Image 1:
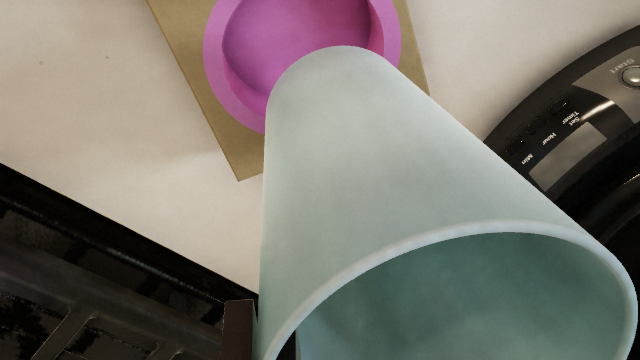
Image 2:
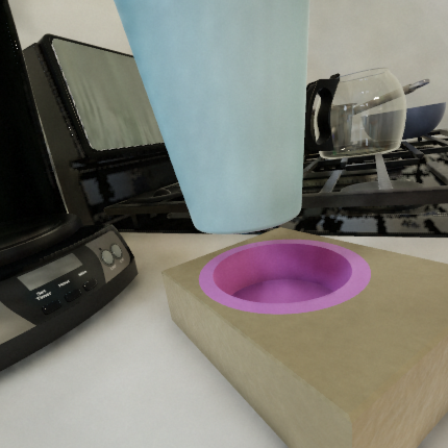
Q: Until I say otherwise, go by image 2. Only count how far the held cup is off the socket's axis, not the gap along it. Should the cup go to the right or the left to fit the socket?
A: It should go to the right.
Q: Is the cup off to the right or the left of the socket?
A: It's off to the left.
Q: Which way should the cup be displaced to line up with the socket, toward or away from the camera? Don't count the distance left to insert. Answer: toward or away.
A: toward
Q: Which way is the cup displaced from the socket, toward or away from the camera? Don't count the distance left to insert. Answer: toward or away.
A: away
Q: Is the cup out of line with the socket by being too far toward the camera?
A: No
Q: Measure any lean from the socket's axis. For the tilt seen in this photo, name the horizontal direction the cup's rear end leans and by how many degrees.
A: Left, 2°
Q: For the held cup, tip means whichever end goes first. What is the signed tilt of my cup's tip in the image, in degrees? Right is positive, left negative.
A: 2°
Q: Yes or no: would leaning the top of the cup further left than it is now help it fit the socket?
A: no
